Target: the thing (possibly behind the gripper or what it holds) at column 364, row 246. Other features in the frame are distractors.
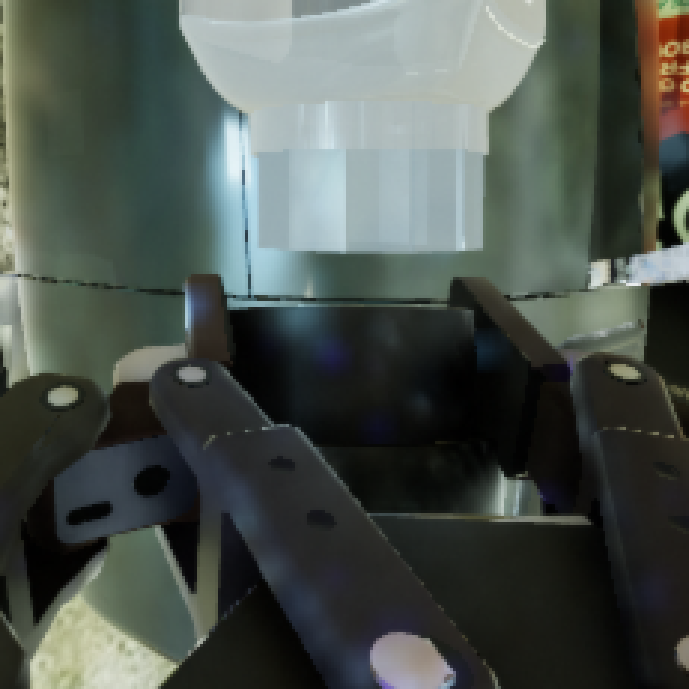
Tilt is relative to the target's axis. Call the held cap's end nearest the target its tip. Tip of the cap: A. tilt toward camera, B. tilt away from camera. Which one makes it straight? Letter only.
A
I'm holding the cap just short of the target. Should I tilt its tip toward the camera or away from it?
Toward the camera.
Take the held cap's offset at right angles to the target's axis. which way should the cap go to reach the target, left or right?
right
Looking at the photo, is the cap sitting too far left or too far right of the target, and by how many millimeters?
Too far left, 4 mm
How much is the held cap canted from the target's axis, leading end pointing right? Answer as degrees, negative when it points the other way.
-2.1
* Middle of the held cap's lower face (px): (342, 310)
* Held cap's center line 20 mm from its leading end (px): (345, 418)
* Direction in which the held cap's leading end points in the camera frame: [0.00, -0.99, 0.15]
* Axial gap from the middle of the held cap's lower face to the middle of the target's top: 12 mm
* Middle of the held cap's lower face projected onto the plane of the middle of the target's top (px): (342, 246)
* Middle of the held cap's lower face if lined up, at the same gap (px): (364, 310)
